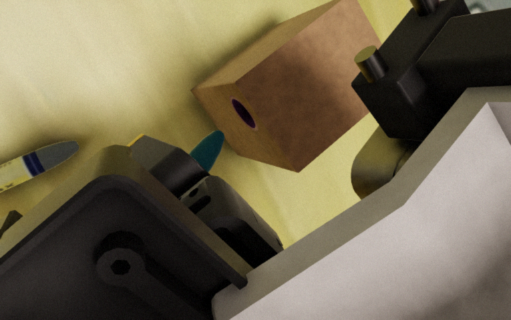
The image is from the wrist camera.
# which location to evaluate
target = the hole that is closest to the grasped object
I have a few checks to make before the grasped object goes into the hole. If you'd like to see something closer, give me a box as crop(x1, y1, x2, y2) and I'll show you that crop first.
crop(160, 60, 280, 180)
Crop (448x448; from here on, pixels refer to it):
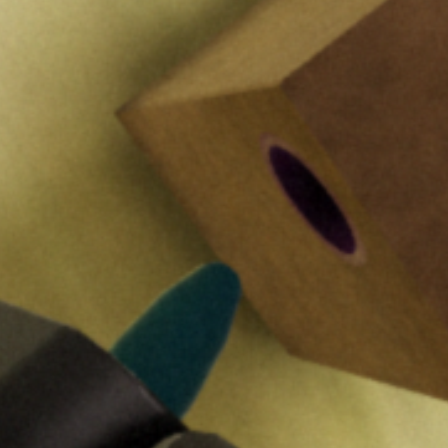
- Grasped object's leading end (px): (226, 272)
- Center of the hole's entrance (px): (311, 200)
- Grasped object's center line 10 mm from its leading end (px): (172, 346)
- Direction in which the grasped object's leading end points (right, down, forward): [0.52, -0.77, 0.38]
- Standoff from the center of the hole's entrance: 11.8 mm
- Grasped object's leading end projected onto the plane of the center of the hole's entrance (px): (314, 202)

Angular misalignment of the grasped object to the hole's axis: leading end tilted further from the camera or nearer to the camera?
Further

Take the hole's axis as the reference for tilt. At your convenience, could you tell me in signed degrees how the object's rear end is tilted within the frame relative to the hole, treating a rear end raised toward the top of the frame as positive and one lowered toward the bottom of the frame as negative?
-14°

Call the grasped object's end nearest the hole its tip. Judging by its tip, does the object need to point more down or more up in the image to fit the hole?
down
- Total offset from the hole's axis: 0.4 mm
